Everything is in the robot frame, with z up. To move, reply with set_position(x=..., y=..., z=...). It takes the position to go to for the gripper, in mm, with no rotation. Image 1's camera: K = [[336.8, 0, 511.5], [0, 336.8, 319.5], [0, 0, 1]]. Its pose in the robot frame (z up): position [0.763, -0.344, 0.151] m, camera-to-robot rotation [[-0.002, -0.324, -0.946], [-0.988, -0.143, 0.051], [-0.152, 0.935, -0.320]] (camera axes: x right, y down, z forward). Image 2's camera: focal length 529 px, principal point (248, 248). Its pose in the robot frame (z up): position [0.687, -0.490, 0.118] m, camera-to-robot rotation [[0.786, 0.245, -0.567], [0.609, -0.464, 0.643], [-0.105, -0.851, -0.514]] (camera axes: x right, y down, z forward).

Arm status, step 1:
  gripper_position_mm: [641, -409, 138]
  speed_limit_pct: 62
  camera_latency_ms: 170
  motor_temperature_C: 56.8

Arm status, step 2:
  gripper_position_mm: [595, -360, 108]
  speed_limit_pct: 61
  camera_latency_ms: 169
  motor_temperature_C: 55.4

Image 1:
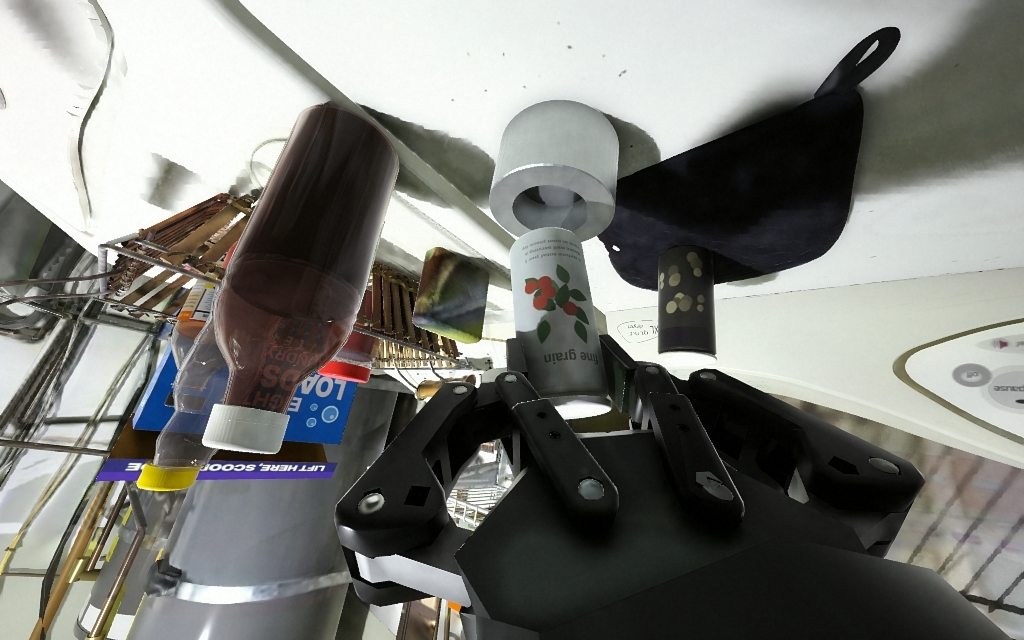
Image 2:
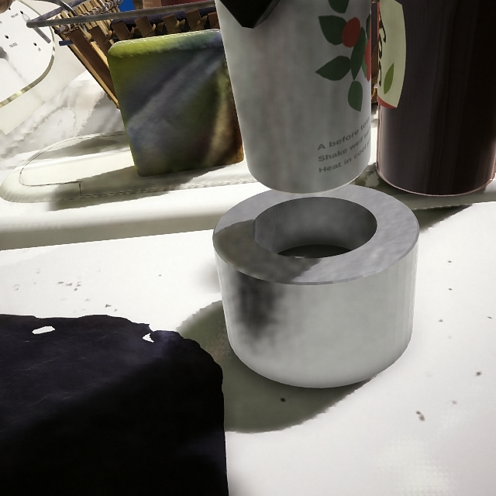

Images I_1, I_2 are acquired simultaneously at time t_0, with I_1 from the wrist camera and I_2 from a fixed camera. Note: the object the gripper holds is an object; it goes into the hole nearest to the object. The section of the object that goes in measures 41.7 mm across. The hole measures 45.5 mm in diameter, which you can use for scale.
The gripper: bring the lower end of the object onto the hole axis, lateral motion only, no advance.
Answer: set_position(x=595, y=-360, z=108)
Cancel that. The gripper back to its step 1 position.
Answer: set_position(x=641, y=-409, z=138)
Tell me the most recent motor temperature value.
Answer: 55.4 C
